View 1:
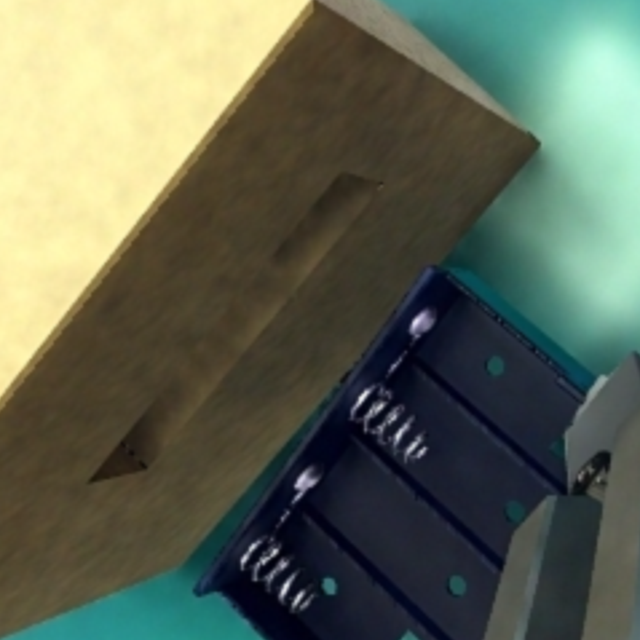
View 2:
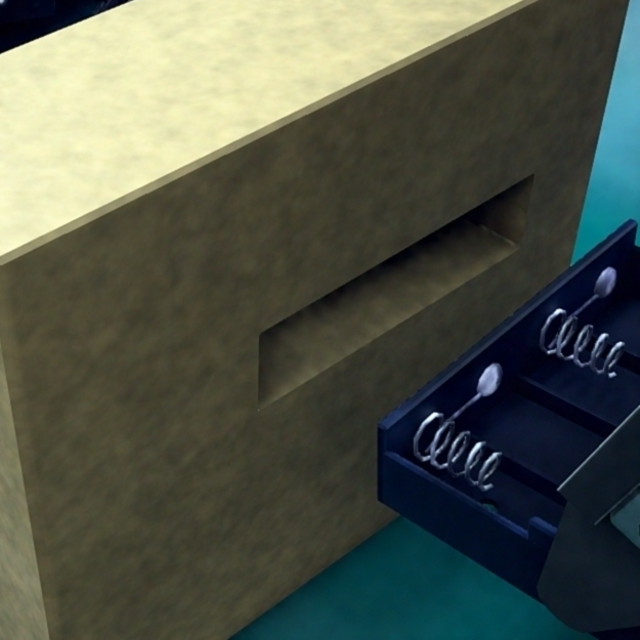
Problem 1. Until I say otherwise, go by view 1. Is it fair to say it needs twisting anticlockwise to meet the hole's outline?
No
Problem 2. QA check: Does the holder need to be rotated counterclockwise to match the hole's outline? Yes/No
No
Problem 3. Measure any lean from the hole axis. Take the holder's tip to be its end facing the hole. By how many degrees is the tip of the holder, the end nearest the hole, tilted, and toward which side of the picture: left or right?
2° to the left
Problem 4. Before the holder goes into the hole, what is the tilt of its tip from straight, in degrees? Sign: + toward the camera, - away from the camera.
-5°
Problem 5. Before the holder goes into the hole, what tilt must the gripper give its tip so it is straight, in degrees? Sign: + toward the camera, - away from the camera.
+5°
